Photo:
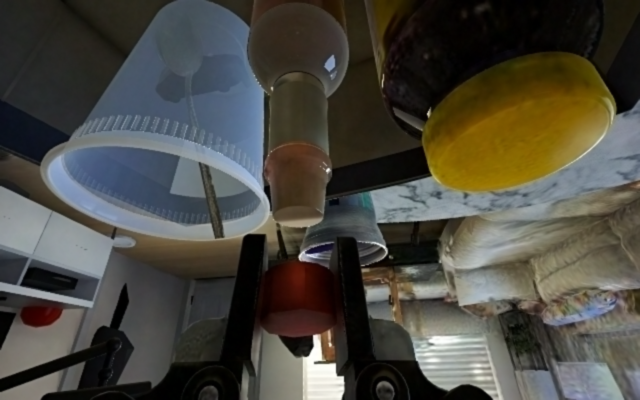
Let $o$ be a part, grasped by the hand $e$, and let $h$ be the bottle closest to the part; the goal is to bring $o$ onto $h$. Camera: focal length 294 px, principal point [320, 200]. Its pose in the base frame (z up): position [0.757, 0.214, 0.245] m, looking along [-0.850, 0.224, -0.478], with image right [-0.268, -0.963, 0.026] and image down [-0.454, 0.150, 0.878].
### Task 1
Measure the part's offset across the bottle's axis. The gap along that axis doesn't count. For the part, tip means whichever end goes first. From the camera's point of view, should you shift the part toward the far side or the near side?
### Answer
The near side
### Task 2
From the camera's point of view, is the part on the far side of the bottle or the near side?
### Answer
The far side
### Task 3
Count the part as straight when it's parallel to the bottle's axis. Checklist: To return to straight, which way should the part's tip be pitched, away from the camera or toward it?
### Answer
The tip should be pitched 13° toward the camera.
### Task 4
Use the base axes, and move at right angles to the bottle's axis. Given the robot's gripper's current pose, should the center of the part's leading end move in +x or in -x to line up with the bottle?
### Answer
+x
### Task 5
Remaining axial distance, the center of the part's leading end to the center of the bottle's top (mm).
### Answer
20.9 mm
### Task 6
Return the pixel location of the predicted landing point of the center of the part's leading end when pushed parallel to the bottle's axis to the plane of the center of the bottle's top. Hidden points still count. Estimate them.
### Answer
[299, 223]
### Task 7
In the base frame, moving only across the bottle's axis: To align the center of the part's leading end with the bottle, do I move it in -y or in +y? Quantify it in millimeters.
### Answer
-y, 1.3 mm
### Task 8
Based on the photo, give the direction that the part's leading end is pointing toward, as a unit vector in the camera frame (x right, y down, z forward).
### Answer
[-0.04, -0.74, 0.67]
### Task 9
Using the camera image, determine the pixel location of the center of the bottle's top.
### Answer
[298, 217]
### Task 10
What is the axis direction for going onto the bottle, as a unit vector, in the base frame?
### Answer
[0.00, 0.00, -1.00]
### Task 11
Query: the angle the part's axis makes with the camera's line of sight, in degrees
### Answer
63°
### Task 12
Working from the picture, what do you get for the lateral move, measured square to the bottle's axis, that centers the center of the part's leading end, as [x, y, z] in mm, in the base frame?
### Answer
[4.6, -1.3, 0.0]
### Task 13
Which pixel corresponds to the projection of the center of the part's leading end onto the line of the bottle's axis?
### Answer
[297, 276]
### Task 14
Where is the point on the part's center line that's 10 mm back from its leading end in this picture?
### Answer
[298, 309]
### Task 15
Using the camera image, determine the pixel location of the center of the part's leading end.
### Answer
[298, 279]
